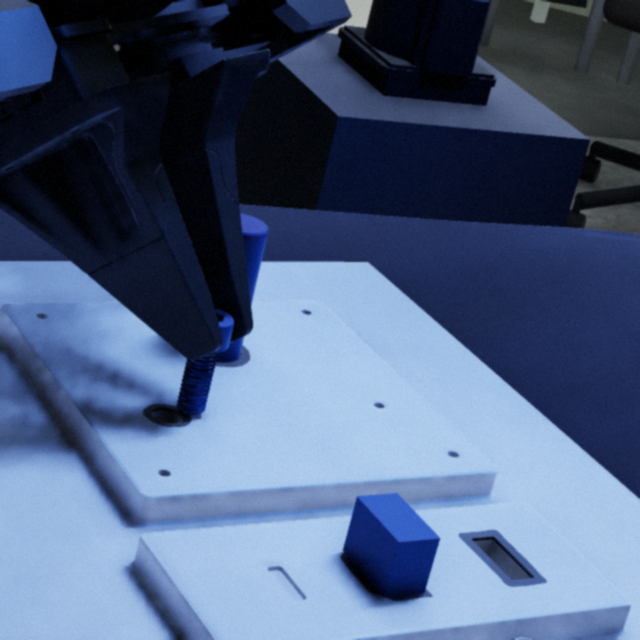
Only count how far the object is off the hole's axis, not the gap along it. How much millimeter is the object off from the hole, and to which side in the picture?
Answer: 5.8 mm to the right

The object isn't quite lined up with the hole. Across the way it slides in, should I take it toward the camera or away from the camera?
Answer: toward

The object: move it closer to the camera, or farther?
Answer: Closer

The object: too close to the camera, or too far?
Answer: Too far
